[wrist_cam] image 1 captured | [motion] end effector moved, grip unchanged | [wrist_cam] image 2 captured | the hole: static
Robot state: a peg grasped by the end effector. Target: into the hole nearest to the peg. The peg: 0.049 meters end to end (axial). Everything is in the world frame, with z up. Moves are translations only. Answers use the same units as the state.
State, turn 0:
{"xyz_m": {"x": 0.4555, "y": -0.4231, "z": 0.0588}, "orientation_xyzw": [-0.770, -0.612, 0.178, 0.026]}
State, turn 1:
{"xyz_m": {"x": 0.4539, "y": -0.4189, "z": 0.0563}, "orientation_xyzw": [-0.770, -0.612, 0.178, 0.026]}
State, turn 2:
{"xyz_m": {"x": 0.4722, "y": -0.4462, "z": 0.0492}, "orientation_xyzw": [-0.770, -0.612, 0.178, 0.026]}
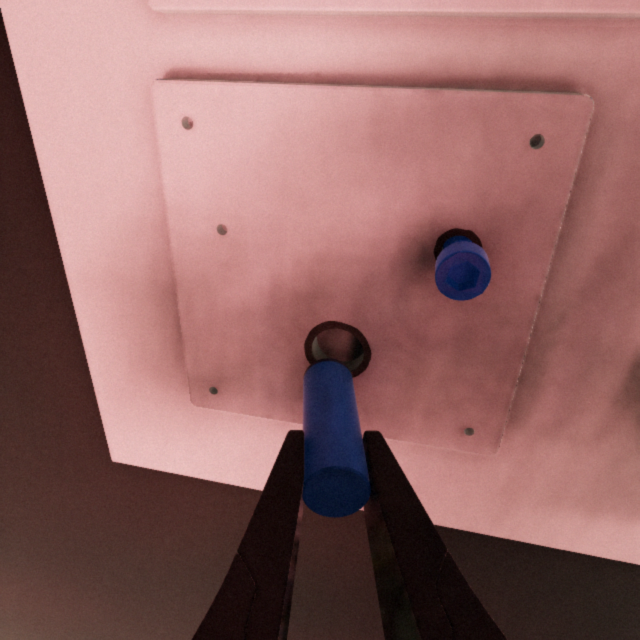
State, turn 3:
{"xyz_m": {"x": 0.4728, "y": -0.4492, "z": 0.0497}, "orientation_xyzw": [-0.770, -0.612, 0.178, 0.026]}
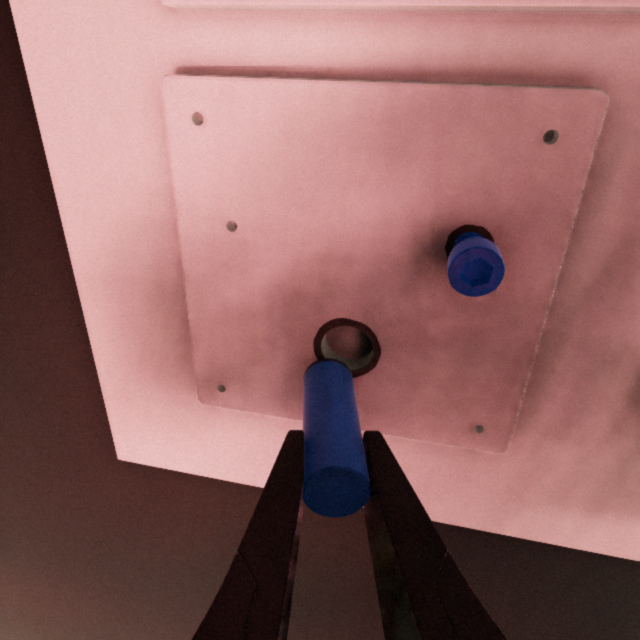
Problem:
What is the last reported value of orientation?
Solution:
[-0.770, -0.612, 0.178, 0.026]
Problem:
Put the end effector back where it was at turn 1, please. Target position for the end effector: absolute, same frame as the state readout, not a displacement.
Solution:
{"x": 0.4539, "y": -0.4189, "z": 0.0563}
